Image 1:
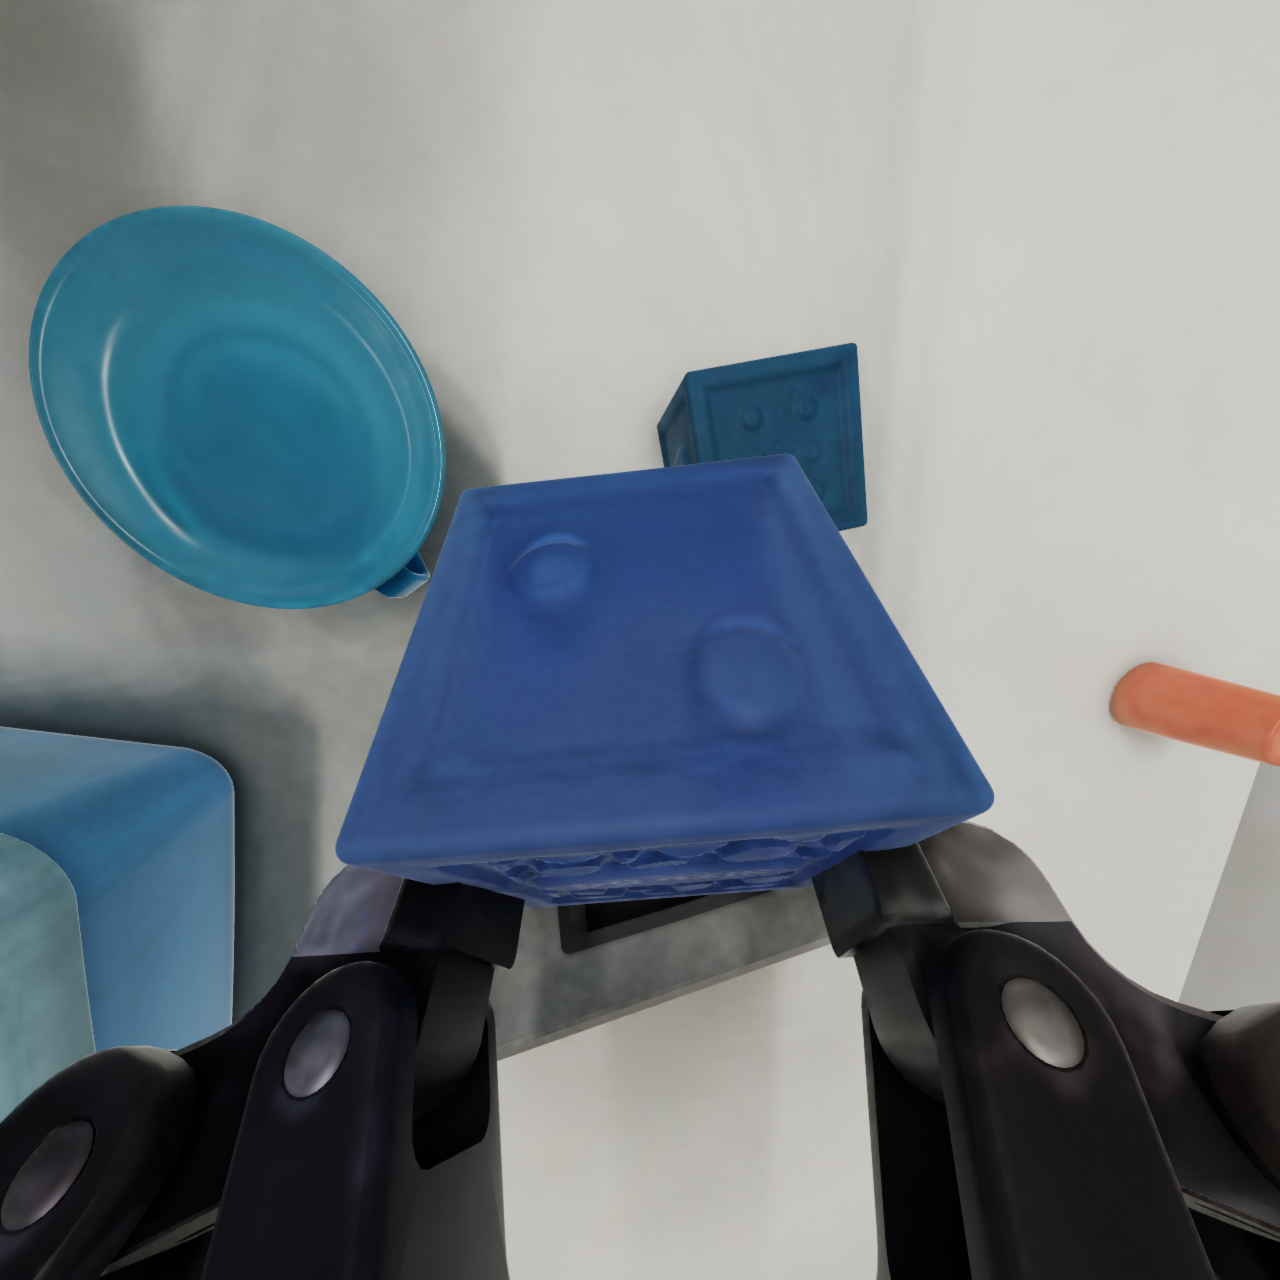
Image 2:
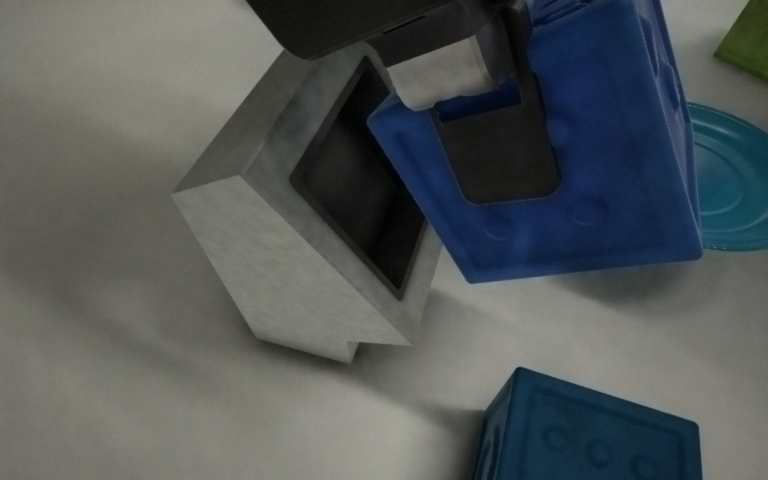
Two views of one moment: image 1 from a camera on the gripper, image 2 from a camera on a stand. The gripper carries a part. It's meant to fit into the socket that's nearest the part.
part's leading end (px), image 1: [658, 756]
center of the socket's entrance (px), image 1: [654, 792]
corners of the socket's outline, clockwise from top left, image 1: [550, 735], [710, 691], [793, 867], [573, 940]
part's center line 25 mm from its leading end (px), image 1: [651, 702]
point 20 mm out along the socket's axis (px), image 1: [648, 759]
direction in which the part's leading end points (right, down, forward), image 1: [0.08, 0.61, 0.79]
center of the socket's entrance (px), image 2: [383, 179]
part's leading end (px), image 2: [453, 156]
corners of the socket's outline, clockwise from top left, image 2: [366, 63], [438, 179], [400, 292], [298, 181]
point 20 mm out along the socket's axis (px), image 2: [435, 169]
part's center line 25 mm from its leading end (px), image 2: [538, 129]
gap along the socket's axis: 28.9 mm
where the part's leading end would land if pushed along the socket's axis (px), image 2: [374, 174]
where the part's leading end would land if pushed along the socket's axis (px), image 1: [666, 806]

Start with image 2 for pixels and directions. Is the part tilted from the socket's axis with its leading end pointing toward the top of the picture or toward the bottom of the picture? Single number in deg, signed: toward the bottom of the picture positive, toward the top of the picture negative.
4.8

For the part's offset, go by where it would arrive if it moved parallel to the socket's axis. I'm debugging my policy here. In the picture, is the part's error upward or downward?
Upward

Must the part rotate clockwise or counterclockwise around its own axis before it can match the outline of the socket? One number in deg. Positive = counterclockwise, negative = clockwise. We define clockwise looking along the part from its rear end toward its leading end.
10.9

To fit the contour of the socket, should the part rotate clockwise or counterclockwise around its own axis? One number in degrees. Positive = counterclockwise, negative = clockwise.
10.9

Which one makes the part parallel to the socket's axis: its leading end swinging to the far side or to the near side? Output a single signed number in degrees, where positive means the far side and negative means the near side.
-3.5

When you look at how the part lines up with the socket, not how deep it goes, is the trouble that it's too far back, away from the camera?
No

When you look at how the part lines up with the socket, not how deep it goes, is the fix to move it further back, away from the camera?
Yes

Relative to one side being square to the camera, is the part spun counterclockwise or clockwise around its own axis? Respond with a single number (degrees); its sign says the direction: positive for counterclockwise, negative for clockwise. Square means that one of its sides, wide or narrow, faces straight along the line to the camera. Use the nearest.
24.5

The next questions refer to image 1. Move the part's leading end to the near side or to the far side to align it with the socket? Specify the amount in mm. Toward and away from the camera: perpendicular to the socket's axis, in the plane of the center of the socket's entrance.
4.5 mm to the far side
